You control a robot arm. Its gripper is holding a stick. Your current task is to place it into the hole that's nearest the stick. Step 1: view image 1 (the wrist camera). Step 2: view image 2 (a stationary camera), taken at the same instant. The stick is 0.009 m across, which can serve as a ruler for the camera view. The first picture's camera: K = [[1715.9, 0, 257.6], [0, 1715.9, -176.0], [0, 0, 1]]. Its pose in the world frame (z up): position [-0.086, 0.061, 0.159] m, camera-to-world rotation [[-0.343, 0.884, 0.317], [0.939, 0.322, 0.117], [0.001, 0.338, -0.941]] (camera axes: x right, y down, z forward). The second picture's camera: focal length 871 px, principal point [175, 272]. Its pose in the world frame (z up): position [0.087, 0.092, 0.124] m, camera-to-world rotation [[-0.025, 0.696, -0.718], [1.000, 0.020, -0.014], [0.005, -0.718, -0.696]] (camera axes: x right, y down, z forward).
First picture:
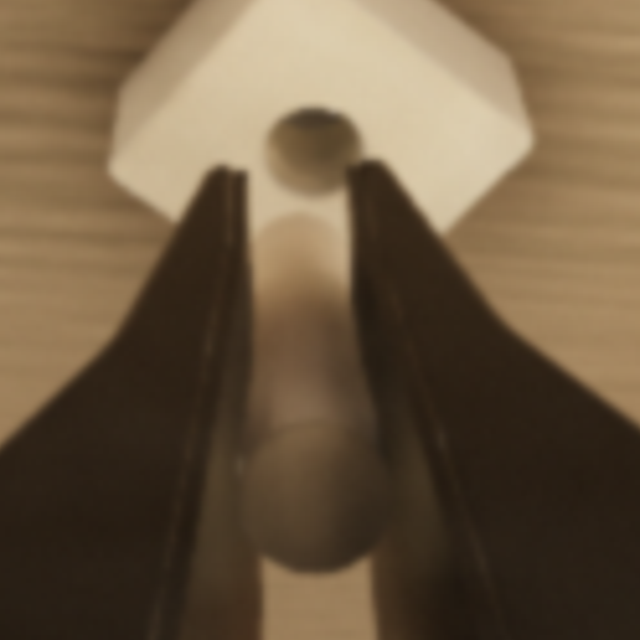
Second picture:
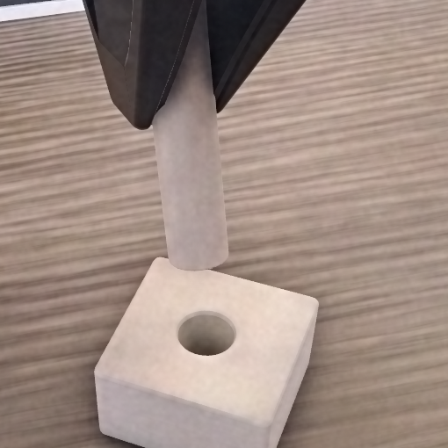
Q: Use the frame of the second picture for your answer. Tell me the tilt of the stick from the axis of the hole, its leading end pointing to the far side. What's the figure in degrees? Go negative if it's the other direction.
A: -17
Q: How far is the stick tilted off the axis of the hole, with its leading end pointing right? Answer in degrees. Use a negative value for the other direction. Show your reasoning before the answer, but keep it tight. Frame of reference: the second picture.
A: Leading end at [198, 258]
20 mm back along its center line: [185, 129]
If it were straight, that would be at [202, 149]
The difference has a component of 18.2 px left
At about 7.34 px/mm, that's 18.2 / 7.34 = 2.5 mm
Its rear end leans asin(2.5 / 20) = 7° that way, so its leading end points right
Answer: 7
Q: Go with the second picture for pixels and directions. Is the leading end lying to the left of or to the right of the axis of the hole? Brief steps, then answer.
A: Leading end at [198, 258], hole at [206, 331]
Gap along the axis ≈ 17.2 mm
Pushed straight in, it lands at [196, 335]
Its miss has a component of 9.7 px left
Scale that way ≈ 6.12 px/mm
Offset = 9.7 / 6.12 = 1.6 mm
Answer: left
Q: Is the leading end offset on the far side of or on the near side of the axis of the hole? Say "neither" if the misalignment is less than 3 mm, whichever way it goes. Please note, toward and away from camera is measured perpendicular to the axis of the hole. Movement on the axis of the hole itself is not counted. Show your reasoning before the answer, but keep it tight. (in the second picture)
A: The second picture: leading end at [198, 258], hole at [206, 331]
The first picture: leading end at [299, 264], hole at [314, 155]
Let g be the gap along the axis, d the offset away from the second picture's camera, and s the offset to the right in the second picture
s ≈ -1.6 mm
In the second picture it looks 10.8 mm out along the axis: 0.67 g + 0.74 d + 0.01 s = 10.8
In the first picture it looks 8.9 mm out along the axis: 0.51 g - 0.78 d + 0.37 s = 8.9
Solving: g = 17.2 mm, d = -0.9 mm
Answer: neither
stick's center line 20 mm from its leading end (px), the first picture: [304, 338]
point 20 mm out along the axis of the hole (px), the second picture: [210, 240]
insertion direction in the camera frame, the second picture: [0.00, 0.72, 0.70]
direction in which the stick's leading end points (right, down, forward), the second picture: [0.10, 0.89, 0.44]
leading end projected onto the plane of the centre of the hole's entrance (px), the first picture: [294, 158]
